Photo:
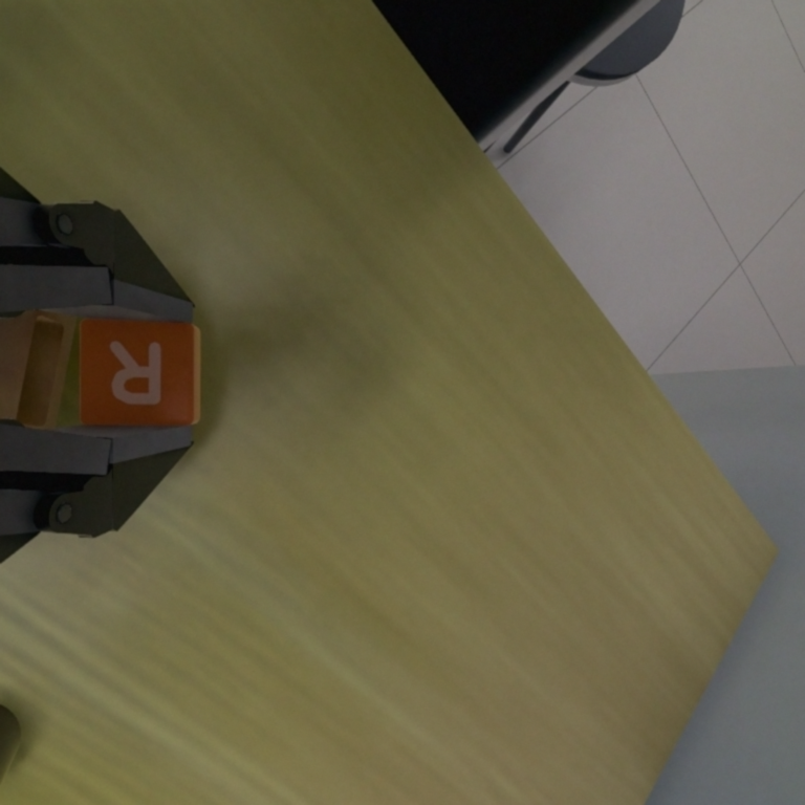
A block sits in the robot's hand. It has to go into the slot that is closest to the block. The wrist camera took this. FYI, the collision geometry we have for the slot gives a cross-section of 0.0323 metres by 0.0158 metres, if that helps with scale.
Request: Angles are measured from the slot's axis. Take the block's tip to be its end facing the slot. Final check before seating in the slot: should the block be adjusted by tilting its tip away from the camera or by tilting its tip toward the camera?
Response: It should be adjusted by tilting its tip 5° away from the camera.

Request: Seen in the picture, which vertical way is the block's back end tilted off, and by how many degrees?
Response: Up, 8°

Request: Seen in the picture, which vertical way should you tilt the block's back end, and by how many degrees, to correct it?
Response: Down, 8°

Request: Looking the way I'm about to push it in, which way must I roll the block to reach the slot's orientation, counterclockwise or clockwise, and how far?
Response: Clockwise, 4°.

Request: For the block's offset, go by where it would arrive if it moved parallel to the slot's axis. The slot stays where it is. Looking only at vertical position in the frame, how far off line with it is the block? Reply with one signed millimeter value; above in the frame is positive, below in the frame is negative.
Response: +2 mm
